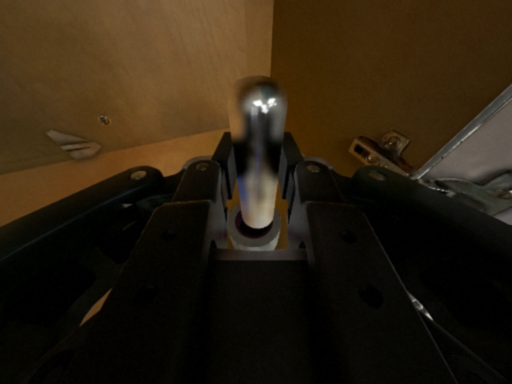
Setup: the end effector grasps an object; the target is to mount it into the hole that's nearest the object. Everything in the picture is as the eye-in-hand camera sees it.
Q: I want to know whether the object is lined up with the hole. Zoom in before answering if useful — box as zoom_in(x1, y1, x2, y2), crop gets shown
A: zoom_in(140, 100, 340, 300)
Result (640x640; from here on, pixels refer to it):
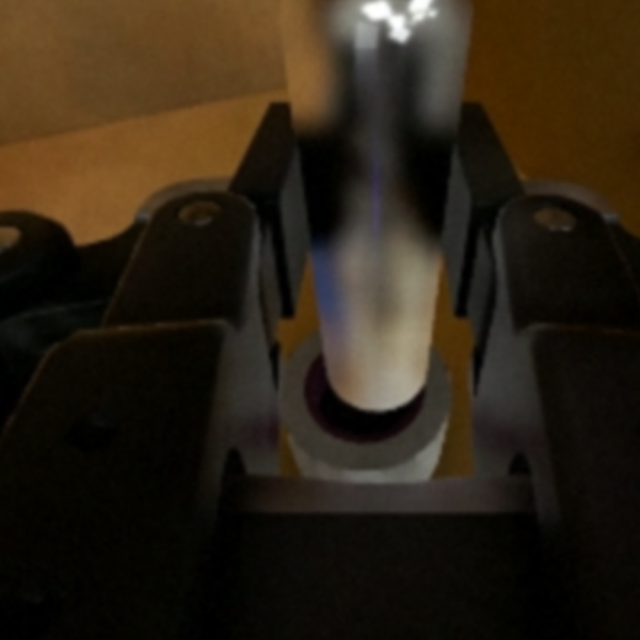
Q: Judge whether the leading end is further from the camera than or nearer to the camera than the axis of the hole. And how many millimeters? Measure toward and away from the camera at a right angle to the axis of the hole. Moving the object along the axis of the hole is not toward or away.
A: Nearer, 4 mm
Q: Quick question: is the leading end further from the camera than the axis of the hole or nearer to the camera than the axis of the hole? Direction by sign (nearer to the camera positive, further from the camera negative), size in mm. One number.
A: 4
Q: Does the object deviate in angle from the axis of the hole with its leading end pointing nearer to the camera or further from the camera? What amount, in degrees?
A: Nearer, 4°
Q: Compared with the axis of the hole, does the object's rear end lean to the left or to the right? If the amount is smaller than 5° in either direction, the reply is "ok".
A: ok
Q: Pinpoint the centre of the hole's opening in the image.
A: [364, 385]
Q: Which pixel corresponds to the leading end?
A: [376, 369]
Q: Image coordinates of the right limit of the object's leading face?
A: [426, 367]
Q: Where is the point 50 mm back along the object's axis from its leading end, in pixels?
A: [376, 215]
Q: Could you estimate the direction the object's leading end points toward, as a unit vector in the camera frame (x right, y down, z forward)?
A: [0.01, 0.69, 0.73]
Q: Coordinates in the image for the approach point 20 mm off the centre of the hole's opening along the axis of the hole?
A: [362, 347]
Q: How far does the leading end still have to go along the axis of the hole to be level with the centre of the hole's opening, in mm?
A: 16 mm
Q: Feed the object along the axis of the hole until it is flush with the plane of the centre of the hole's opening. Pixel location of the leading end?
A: [377, 397]
